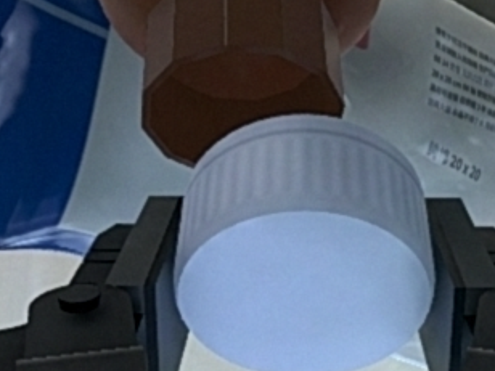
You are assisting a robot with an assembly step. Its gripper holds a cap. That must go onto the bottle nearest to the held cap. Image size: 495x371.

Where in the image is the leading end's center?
(304,203)
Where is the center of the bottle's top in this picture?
(242,116)
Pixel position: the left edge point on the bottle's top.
(140,120)
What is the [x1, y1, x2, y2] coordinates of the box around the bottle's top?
[140, 45, 343, 177]
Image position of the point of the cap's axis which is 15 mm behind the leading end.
(304,272)
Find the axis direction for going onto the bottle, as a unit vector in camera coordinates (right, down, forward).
[-0.06, -0.79, 0.61]
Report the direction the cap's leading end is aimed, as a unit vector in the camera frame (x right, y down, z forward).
[-0.01, -0.66, 0.75]
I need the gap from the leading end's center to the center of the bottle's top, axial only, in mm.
11.3
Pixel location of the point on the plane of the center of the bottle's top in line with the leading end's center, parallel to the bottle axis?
(301,149)
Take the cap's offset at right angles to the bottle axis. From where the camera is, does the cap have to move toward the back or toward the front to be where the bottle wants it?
front
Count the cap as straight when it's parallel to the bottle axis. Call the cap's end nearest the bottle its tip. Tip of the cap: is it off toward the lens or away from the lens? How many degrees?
Away from the lens, 11°
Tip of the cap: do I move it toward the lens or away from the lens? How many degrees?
Toward the lens, 11°
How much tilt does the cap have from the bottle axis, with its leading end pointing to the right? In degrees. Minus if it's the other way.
3
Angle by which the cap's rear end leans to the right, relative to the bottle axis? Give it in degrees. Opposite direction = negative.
-3
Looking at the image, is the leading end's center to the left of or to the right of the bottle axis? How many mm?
9.4 mm right
